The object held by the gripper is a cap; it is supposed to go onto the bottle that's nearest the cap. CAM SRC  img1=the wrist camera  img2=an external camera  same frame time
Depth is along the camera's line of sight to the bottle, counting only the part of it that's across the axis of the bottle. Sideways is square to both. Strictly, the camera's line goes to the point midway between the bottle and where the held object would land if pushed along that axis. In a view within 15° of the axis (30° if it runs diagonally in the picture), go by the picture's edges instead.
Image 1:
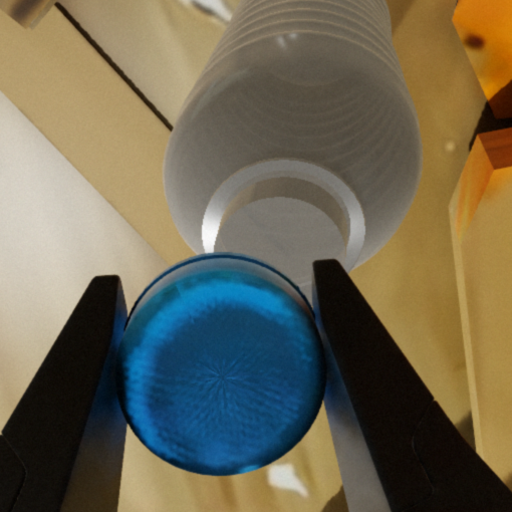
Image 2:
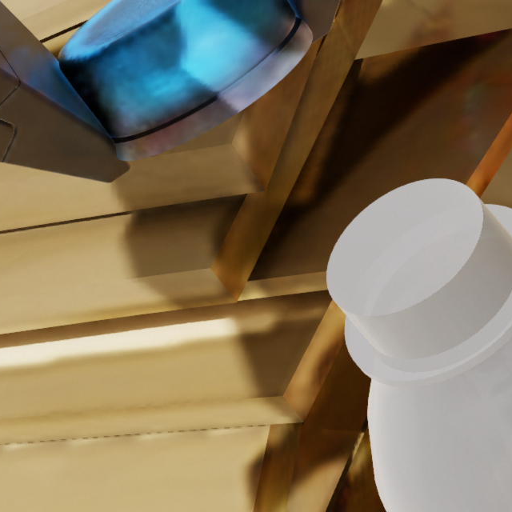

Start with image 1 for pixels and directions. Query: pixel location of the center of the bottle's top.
[279, 257]
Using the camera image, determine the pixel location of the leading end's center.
[222, 350]
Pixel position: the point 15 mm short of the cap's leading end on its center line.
[222, 375]
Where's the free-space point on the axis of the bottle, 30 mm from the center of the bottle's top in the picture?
[276, 338]
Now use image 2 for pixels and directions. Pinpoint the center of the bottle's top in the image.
[403, 245]
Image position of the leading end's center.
[213, 94]
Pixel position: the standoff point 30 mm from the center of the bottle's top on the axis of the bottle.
[302, 111]
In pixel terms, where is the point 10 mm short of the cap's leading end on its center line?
[174, 33]
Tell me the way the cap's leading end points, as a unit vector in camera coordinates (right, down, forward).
[0.51, 0.79, 0.34]
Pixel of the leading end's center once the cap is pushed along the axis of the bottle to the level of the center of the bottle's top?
[349, 268]
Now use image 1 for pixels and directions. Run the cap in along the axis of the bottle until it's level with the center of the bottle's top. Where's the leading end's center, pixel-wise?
[236, 241]
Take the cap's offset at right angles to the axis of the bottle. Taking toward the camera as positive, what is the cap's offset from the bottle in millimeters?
3 mm
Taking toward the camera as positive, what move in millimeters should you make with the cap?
-3 mm
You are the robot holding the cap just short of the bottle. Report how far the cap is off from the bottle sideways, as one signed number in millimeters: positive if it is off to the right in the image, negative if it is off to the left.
-9 mm
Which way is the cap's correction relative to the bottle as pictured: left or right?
Right
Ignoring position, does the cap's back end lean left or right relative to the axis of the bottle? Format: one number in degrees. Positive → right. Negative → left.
3
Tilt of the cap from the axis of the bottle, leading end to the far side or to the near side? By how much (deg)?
far side, 19°
